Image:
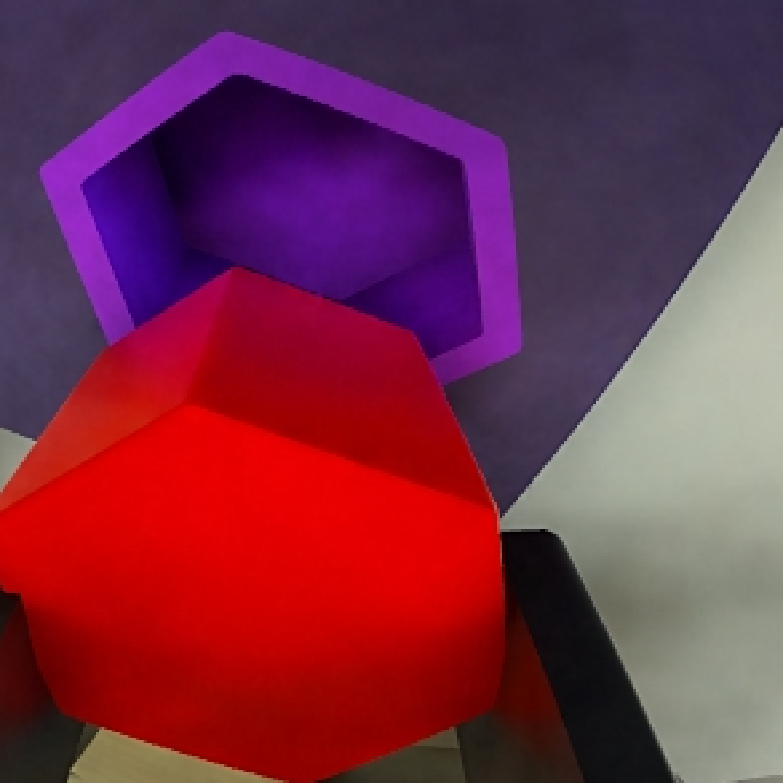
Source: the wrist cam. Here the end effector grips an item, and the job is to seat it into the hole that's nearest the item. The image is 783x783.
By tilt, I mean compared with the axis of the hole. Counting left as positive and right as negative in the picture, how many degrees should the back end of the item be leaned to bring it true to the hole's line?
3°

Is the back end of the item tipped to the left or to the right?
right

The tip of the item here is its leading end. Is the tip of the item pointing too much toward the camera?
No

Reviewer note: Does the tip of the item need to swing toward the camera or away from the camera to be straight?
The tip needs to swing 19° toward the camera.

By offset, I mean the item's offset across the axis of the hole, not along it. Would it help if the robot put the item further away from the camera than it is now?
No

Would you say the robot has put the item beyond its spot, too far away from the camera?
Yes
